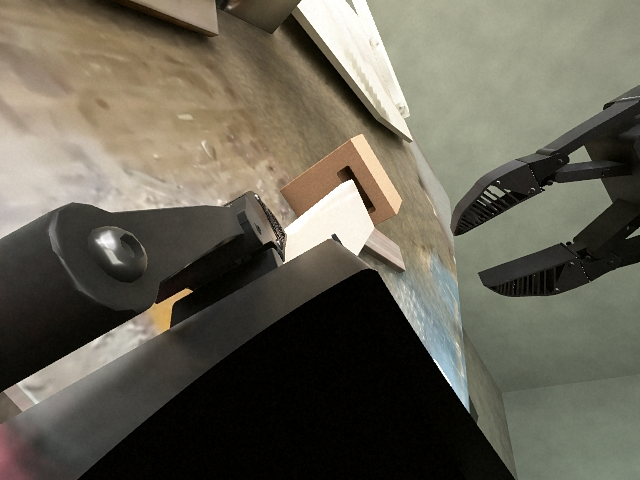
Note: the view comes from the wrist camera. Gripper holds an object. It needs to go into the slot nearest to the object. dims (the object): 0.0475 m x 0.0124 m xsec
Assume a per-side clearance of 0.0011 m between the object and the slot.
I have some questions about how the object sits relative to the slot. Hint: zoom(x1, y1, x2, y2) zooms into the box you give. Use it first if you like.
zoom(320, 150, 430, 260)
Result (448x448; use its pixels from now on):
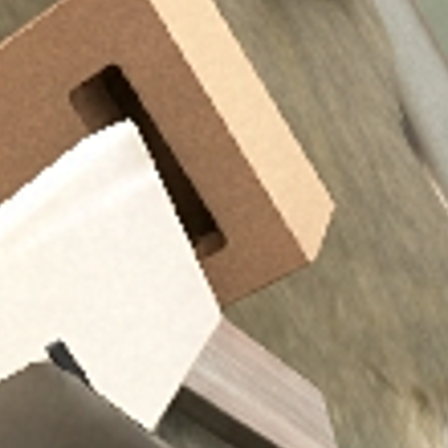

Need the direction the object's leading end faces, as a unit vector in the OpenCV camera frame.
[0.40, -0.43, 0.81]

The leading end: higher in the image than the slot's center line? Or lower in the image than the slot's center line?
Lower

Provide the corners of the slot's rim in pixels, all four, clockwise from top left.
(64, 93), (115, 59), (230, 244), (178, 273)

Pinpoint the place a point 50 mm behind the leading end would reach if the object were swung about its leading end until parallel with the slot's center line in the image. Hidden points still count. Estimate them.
(87, 319)

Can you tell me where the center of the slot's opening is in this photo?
(147, 169)

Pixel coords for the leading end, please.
(154, 231)

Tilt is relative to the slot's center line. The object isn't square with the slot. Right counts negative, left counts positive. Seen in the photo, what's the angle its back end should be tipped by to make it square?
-3.2°

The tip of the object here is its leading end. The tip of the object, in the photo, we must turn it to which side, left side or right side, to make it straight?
left

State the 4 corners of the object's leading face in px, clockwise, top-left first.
(81, 140), (132, 117), (225, 320), (174, 337)

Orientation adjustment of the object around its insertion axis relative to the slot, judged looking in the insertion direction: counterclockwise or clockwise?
counterclockwise

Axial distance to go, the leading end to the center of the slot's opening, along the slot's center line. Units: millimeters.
Can't tell exactly from this far: probably 2 to 31 mm. A closer look would settle it.

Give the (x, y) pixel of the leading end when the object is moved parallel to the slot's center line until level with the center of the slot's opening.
(180, 196)

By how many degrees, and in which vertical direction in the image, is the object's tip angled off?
1.8° up

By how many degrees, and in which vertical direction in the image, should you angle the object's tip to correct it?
1.8° down
